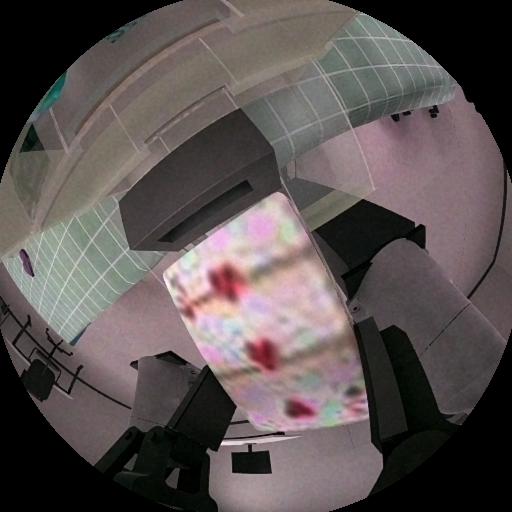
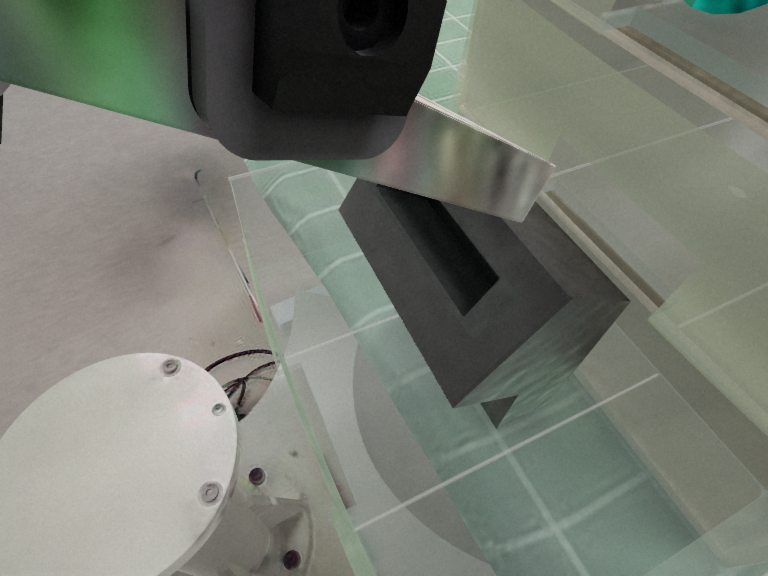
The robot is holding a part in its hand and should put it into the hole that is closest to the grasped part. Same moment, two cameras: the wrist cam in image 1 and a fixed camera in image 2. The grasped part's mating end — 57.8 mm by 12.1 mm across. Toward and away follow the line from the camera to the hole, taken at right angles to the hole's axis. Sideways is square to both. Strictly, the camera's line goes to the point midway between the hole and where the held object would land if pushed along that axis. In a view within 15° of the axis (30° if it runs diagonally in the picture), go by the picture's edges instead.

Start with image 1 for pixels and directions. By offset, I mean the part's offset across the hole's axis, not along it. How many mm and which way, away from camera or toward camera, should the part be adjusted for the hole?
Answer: 33.3 mm away from the camera.
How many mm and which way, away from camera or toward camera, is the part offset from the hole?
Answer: 33.3 mm toward the camera.
